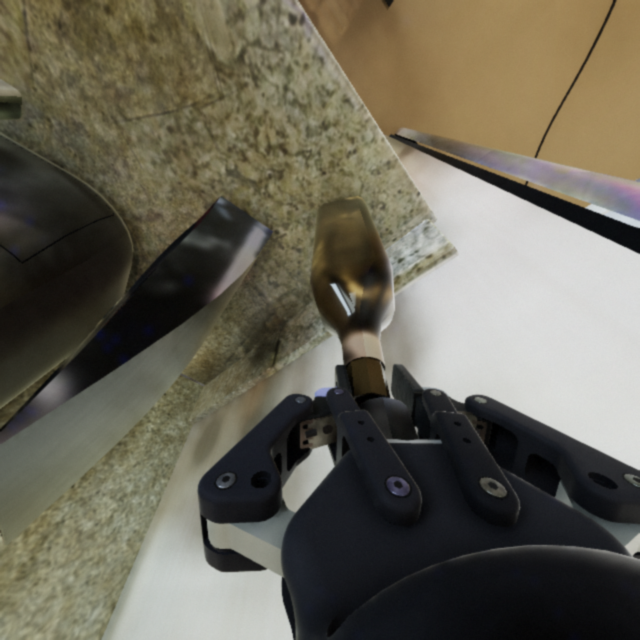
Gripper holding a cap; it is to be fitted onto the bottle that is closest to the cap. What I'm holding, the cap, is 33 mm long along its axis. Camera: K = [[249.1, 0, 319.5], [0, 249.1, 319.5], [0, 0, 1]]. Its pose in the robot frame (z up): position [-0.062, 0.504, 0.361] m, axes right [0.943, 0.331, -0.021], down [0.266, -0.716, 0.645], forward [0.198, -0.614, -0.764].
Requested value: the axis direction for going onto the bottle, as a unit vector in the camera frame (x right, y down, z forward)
[0.02, -0.65, 0.76]
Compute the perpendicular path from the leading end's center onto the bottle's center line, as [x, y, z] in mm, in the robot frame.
[-2.1, -5.7, 0.0]
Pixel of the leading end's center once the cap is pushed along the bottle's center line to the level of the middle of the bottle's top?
(377, 400)
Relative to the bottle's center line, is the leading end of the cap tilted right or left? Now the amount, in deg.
1.7° left
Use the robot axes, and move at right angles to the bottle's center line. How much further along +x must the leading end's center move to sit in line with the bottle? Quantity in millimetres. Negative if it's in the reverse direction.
-2.1
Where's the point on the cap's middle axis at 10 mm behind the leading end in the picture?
(383, 431)
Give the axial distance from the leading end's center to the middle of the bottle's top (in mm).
8.1
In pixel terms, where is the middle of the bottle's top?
(369, 405)
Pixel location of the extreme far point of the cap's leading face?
(382, 429)
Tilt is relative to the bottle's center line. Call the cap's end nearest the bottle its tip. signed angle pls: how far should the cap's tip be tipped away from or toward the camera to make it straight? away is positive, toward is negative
-5.0°
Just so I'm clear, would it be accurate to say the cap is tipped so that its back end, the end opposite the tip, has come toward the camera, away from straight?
Yes
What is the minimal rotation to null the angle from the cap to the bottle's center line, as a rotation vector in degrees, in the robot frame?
[5, 1, 0]
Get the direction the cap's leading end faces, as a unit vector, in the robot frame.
[0.02, -0.09, -1.00]
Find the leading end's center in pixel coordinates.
(379, 414)
